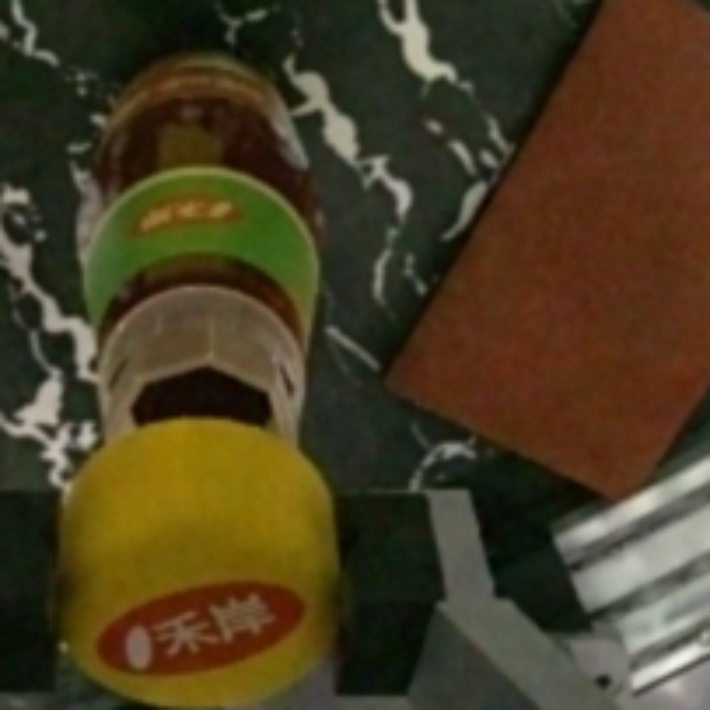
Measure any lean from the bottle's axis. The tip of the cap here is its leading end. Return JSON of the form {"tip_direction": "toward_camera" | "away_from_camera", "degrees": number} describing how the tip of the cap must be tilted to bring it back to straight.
{"tip_direction": "away_from_camera", "degrees": 11}

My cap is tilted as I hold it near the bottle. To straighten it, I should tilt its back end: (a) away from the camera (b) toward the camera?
b

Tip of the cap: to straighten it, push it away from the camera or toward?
Away
